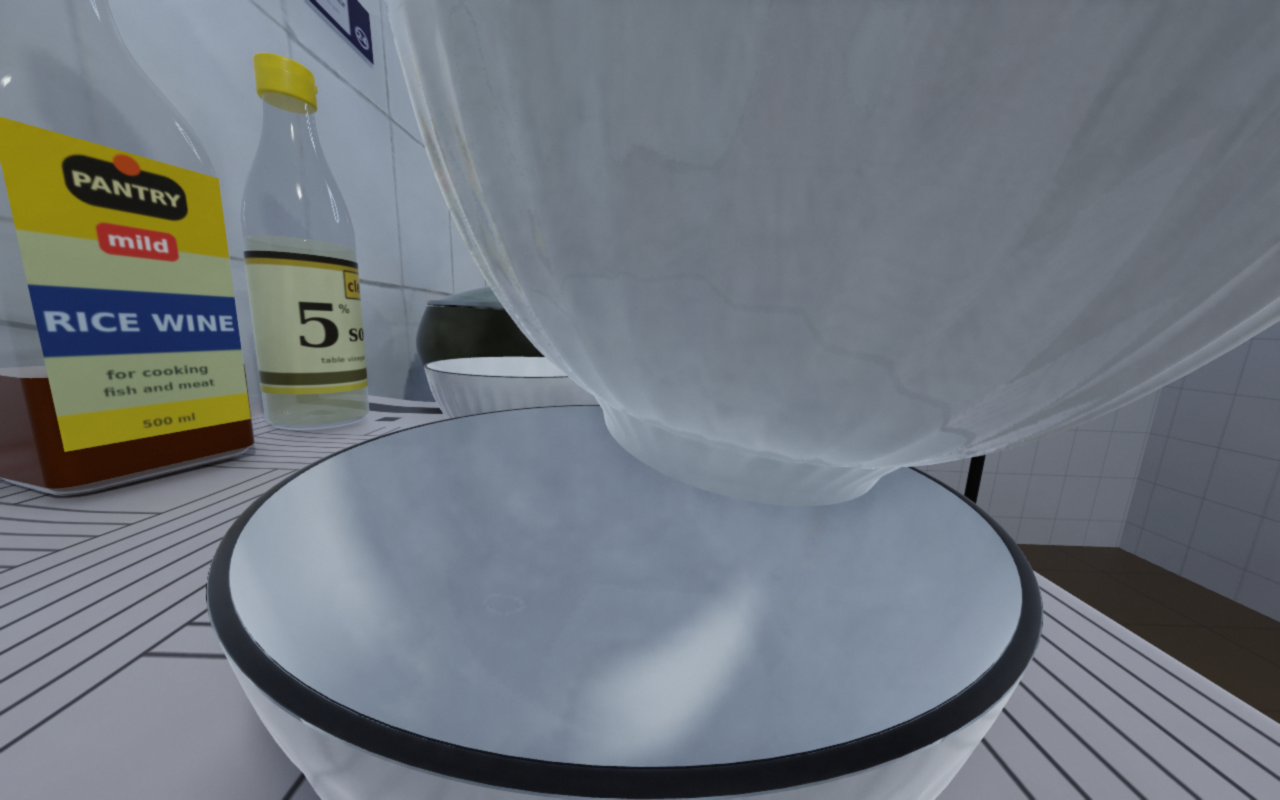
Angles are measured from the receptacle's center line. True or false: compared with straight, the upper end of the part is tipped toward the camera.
True
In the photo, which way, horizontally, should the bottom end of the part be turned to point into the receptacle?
Right
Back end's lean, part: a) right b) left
a
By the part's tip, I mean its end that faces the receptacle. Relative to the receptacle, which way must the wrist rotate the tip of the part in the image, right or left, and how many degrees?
Right, 6 degrees
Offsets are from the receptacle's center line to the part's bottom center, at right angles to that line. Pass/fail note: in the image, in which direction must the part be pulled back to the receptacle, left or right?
Left
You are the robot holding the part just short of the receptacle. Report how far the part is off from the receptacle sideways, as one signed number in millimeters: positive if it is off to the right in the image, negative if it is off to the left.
+19.7 mm
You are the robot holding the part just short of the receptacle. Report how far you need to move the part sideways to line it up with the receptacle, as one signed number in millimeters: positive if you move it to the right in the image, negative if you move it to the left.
-19.7 mm
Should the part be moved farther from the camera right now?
No
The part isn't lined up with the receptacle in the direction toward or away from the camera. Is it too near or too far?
Too far
